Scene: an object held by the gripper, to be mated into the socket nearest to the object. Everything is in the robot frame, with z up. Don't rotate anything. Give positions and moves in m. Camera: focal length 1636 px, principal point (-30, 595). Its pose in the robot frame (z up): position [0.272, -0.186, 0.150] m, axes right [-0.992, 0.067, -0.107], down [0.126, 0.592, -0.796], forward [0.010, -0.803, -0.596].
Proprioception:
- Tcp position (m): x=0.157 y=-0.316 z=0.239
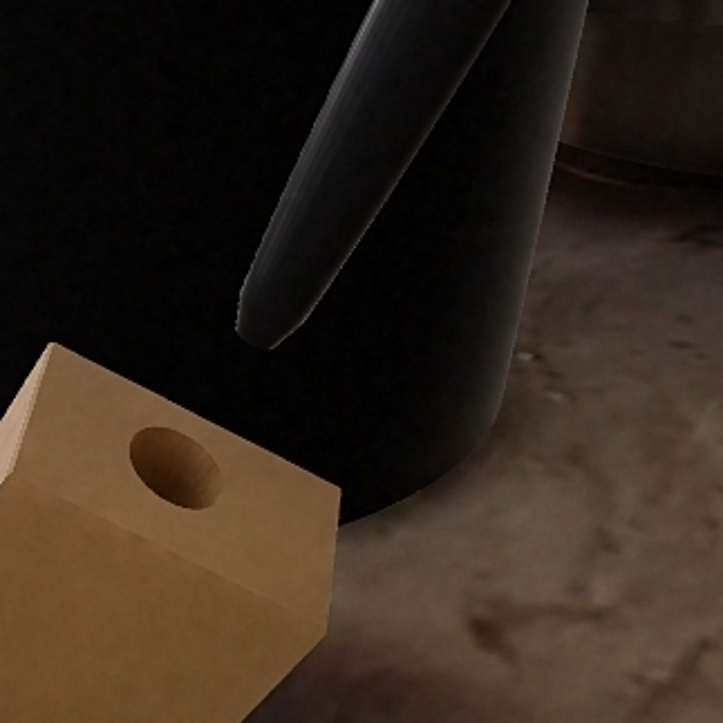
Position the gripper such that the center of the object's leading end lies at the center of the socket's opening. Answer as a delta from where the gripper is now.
x=0.008 y=-0.002 z=-0.015
